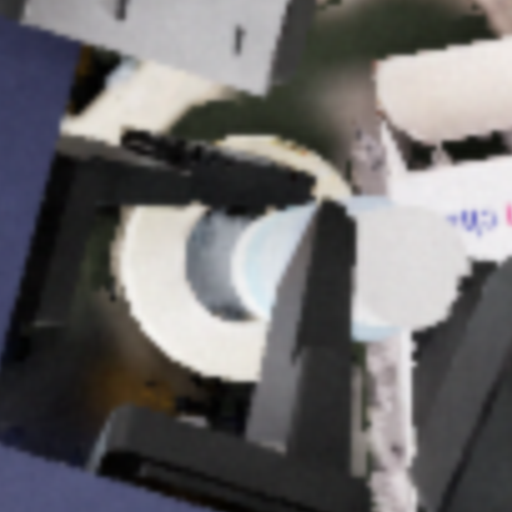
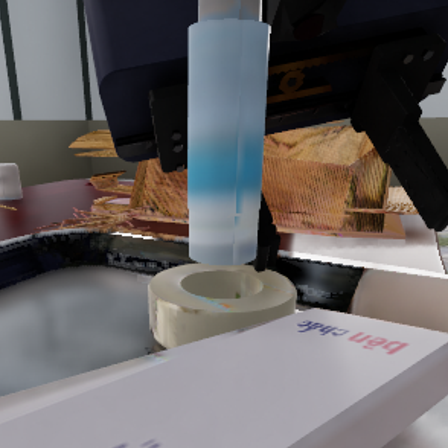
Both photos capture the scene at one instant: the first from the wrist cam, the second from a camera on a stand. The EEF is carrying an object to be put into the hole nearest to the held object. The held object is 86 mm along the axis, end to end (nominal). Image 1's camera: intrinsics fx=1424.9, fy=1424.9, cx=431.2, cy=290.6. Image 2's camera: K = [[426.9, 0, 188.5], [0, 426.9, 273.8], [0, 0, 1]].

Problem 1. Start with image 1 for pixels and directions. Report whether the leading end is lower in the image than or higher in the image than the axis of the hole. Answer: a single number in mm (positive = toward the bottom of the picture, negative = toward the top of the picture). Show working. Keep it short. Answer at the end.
Leading end at (285, 268), hole at (251, 257)
Gap along the axis ≈ 11.6 mm
Pushed straight in, it lands at (274, 268)
Its miss has a component of 10.6 px toward the bottom of the picture
Scale that way ≈ 5.02 px/mm
Offset = 10.6 / 5.02 = 2.1 mm
Final answer: +2.1
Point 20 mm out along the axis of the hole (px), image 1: (270, 257)
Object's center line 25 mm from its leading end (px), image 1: (313, 268)
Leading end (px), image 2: (222, 255)
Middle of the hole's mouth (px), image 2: (221, 283)
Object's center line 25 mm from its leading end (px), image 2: (224, 174)
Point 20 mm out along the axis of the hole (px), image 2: (222, 225)
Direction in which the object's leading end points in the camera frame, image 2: [0.00, 0.94, 0.33]
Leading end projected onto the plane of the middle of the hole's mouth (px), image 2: (221, 289)
